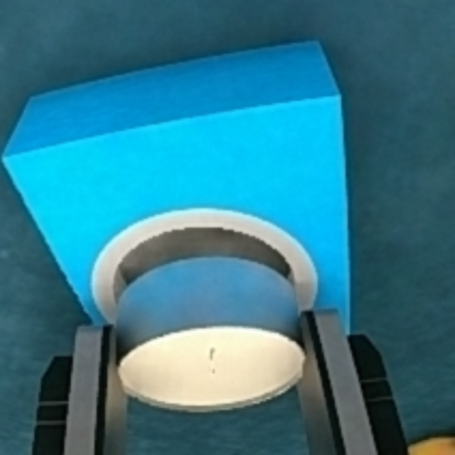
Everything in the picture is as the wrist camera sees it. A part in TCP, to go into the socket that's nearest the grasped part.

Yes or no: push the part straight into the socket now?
No. Swing the part's rear end 4° left and 7° closer to the camera, pivoting on its leading end. Then guide it straight in.
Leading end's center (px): (206, 310)
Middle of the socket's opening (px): (204, 294)
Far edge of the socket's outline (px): (203, 347)
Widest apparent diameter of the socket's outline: 184 px
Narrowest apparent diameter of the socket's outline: 120 px
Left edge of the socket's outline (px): (113, 293)
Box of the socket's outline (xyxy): [112, 227, 296, 347]
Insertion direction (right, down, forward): [0.03, -0.76, 0.65]
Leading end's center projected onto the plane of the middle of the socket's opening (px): (206, 295)
